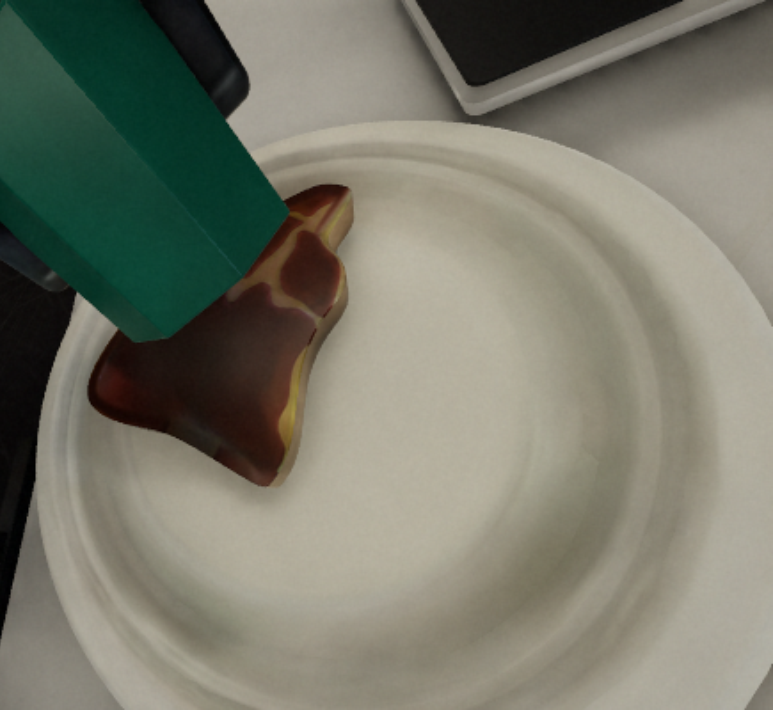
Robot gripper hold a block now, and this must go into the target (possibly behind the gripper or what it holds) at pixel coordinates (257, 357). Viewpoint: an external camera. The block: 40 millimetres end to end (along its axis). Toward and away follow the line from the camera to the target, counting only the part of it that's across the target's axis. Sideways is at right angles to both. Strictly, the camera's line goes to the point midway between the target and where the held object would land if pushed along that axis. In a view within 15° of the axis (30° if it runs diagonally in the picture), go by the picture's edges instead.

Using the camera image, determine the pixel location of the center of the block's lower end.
[206, 272]
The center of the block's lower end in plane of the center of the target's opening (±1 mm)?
no
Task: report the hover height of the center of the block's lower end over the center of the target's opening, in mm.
23.2 mm
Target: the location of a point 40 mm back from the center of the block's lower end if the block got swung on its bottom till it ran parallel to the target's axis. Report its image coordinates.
[40, 60]
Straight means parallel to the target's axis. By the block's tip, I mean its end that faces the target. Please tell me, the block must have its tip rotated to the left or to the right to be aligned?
To the left.
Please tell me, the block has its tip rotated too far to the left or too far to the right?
Too far to the right.
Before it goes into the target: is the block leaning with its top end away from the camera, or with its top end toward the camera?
away
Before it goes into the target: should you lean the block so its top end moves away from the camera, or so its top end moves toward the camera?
toward
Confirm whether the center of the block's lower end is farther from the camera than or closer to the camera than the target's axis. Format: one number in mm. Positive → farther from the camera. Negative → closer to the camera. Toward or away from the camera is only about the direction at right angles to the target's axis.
9.8
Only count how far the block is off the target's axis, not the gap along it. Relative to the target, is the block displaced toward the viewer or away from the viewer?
Away from the viewer
